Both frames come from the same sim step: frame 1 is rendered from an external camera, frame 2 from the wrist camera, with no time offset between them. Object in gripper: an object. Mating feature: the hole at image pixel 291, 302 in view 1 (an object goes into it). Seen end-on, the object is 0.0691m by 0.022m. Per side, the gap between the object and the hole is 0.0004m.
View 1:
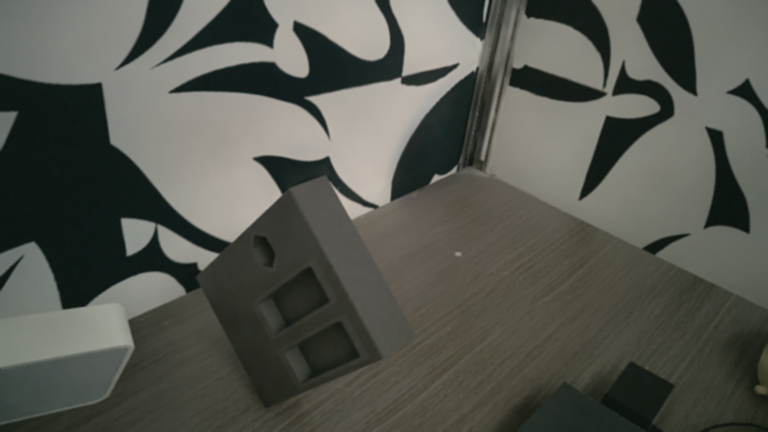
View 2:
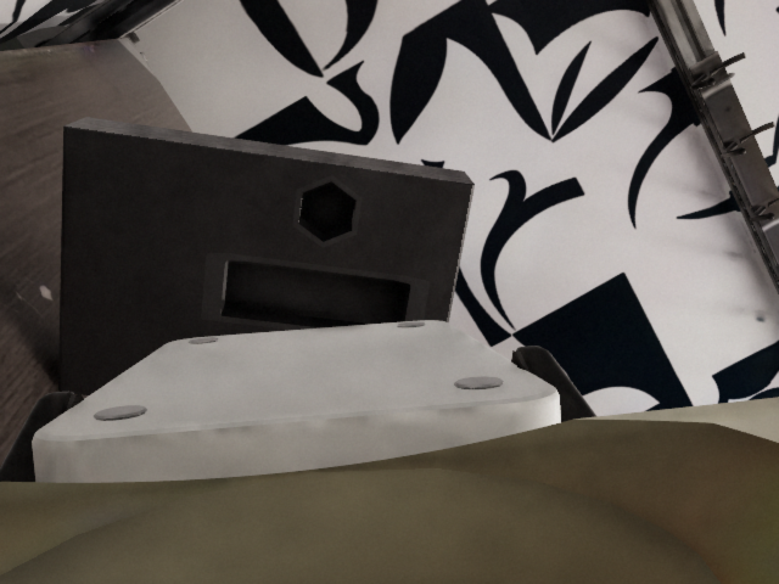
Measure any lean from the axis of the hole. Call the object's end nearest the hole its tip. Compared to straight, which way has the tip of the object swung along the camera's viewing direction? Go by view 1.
Toward the camera
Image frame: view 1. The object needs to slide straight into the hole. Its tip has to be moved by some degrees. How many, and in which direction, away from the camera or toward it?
2 degrees, away from the camera.
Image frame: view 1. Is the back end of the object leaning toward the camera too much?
No
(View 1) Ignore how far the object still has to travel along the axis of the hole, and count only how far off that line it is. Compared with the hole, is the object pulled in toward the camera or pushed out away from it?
Pushed out
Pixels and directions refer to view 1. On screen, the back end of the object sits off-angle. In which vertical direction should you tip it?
Down
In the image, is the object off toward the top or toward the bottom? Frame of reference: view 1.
Top
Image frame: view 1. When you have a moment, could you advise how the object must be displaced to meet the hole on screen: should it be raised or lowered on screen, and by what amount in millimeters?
Lowered, 17 mm
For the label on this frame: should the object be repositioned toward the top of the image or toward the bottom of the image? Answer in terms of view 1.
Bottom
